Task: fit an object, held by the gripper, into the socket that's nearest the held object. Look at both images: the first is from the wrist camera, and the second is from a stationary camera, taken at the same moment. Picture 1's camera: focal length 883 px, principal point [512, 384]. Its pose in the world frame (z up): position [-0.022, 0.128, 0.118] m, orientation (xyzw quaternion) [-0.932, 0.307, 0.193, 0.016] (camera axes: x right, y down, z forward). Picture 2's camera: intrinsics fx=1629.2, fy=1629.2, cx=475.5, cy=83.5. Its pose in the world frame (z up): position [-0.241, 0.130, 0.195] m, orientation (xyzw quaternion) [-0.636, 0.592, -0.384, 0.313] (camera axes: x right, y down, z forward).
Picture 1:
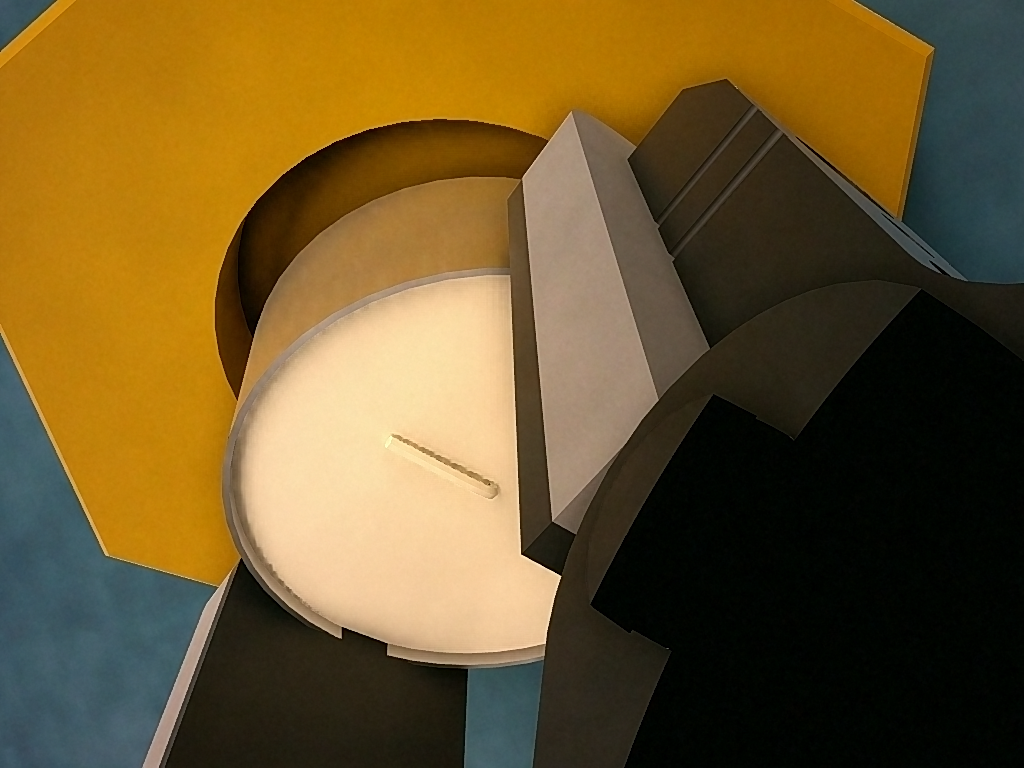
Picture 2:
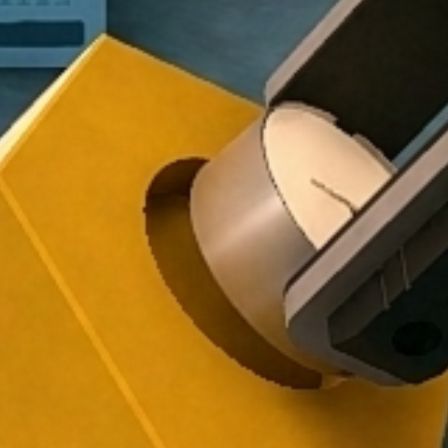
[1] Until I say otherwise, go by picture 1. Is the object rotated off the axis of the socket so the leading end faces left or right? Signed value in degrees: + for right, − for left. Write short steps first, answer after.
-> Leading end at [478, 383]
10 mm back along its center line: [487, 457]
If it were straight, that would be at [478, 457]
The difference has a component of 8.8 px right
At about 12.94 px/mm, that's 8.8 / 12.94 = 0.7 mm
Its back end leans asin(0.7 / 10) = 4° that way, so its leading end points left
Answer: -4
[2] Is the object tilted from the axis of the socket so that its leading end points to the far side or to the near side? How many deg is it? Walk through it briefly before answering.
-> If it were straight, the object would be seen about 35° from end-on
It's seen about 35° from end-on
Its back end leans 35 - 35 = 0°
Answer: 0°
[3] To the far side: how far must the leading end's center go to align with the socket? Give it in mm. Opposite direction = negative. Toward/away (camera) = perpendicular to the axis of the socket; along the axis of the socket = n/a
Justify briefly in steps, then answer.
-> Picture 1: leading end at [478, 383], socket at [450, 347]
Picture 2: leading end at [287, 267], socket at [257, 270]
Let g be the gap along the axis, d the offset away from picture 1's camera, and s the offset to the right in picture 1
s ≈ 2.4 mm
In picture 1 it looks 3.0 mm out along the axis: 0.53 g + 0.85 d - 0.02 s = 3.0
In picture 2 it looks 3.5 mm out along the axis: 0.84 g - 0.21 d + 0.5 s = 3.5
Solving: g = 3.1 mm, d = 1.6 mm
Answer: -1.6
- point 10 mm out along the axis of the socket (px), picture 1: [448, 415]
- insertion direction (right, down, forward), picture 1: [-0.04, -0.57, 0.82]
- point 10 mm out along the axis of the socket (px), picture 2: [302, 230]
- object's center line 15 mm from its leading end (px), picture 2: [359, 207]
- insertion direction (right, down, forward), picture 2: [-0.69, 0.61, 0.38]
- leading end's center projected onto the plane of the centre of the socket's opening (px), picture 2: [273, 278]
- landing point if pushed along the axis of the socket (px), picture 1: [477, 364]
